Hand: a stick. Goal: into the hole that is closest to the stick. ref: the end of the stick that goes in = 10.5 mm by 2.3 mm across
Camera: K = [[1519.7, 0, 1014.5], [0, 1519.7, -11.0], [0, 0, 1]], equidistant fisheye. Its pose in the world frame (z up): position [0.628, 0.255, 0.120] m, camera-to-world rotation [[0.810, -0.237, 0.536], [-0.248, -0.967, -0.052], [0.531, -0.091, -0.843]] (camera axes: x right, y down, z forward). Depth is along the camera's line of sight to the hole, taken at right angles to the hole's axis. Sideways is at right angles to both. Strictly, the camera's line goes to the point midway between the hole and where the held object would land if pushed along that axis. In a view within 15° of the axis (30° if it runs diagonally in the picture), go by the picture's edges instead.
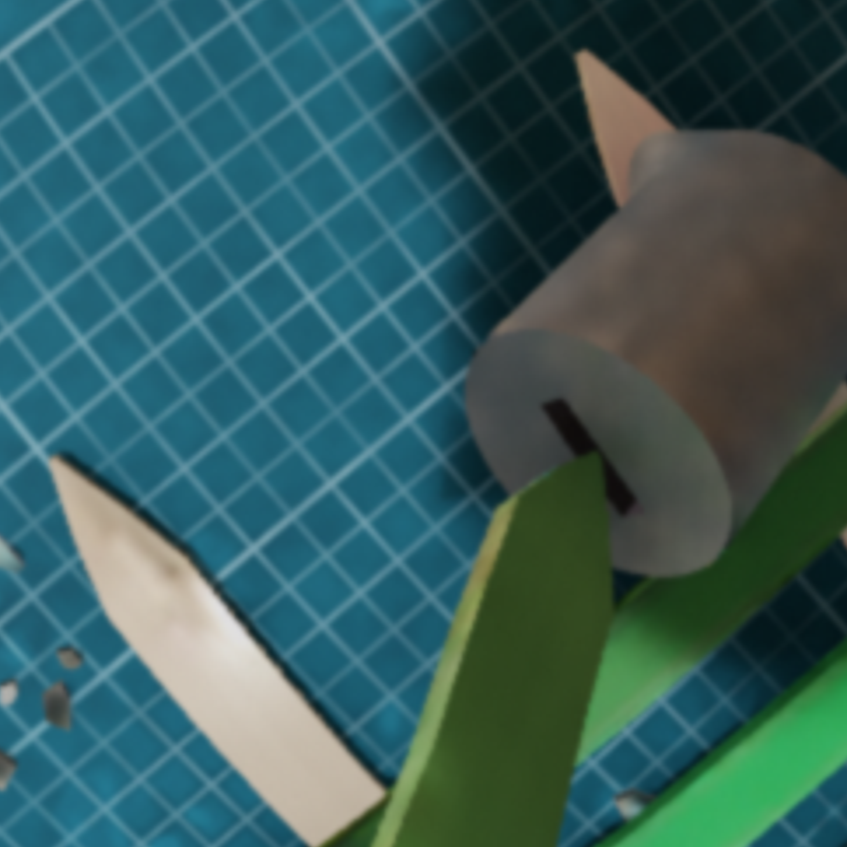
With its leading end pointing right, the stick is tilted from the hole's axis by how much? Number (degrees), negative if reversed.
-10
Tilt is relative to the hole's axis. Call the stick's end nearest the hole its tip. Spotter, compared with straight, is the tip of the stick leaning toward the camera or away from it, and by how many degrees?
Away from the camera, 25°
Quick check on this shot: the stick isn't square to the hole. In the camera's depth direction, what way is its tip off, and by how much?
Away from the camera, 25°
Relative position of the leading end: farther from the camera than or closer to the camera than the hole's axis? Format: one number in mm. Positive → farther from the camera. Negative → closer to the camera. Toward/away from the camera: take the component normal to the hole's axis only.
-0.7
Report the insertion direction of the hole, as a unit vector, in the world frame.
[0.81, 0.25, -0.53]
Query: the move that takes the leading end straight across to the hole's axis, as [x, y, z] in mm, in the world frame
[-0.2, -0.5, -0.5]
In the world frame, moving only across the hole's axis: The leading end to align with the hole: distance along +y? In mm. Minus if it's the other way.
-0.5
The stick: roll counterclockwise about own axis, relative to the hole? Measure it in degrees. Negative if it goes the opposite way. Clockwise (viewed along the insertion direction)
2
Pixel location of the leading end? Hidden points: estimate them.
[588, 460]
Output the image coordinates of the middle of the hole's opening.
[592, 459]
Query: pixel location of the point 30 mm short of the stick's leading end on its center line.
[504, 697]
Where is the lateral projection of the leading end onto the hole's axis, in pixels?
[587, 465]
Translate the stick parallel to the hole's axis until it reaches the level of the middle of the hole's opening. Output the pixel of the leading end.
[594, 454]
